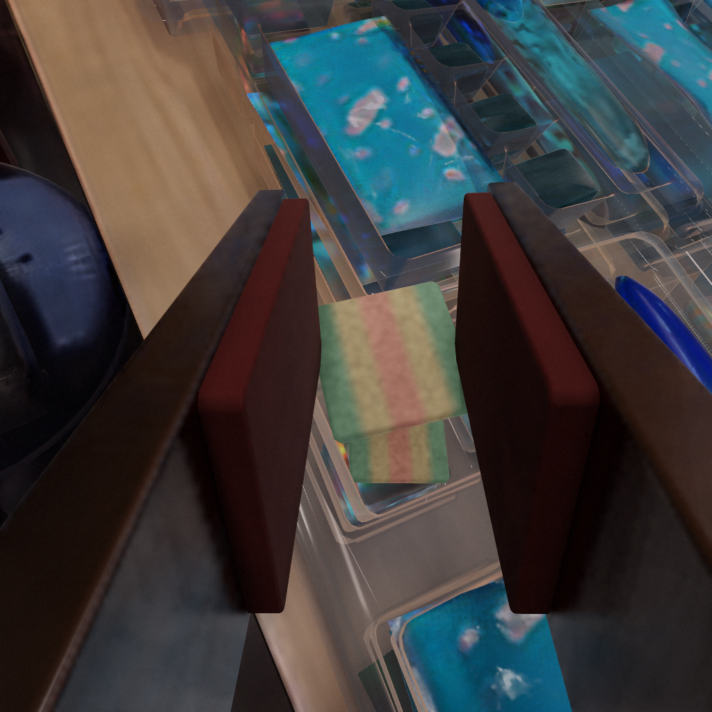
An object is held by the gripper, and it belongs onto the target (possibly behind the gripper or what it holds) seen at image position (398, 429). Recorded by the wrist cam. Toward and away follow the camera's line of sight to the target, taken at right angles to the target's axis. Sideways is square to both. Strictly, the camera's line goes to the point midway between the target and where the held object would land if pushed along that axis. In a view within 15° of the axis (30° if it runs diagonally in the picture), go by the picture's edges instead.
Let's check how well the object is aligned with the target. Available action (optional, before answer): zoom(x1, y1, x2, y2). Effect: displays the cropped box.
zoom(140, 150, 570, 580)
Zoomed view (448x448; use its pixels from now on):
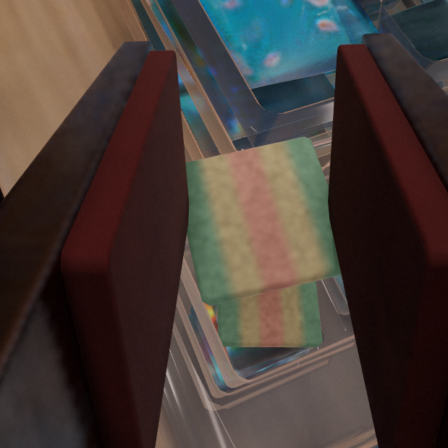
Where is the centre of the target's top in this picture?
[269, 291]
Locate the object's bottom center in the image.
[259, 221]
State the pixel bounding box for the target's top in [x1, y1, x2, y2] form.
[216, 240, 324, 345]
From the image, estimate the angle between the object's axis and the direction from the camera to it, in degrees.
28
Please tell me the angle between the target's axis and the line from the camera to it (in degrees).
24
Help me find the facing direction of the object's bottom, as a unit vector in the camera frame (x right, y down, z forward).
[0.04, 0.48, 0.88]
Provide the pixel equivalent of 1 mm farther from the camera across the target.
4.5
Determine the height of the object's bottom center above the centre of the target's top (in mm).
38.0
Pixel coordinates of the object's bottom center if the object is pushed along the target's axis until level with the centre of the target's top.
[218, 307]
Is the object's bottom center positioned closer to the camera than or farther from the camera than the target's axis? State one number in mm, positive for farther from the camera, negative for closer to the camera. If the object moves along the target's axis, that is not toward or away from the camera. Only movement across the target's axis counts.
-8.3
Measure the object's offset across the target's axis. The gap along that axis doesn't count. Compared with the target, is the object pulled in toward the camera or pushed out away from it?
Pulled in
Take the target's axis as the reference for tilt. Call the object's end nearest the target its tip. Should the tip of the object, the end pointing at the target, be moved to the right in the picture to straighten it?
No
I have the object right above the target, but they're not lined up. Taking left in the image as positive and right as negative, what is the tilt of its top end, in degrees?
11°
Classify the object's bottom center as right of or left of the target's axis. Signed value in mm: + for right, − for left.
-7.1
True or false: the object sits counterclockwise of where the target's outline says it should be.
True.
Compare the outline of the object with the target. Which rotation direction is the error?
Counterclockwise
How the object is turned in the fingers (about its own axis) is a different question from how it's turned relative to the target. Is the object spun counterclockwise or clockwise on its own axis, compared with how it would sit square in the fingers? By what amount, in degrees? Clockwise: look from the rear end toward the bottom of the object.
13° counterclockwise
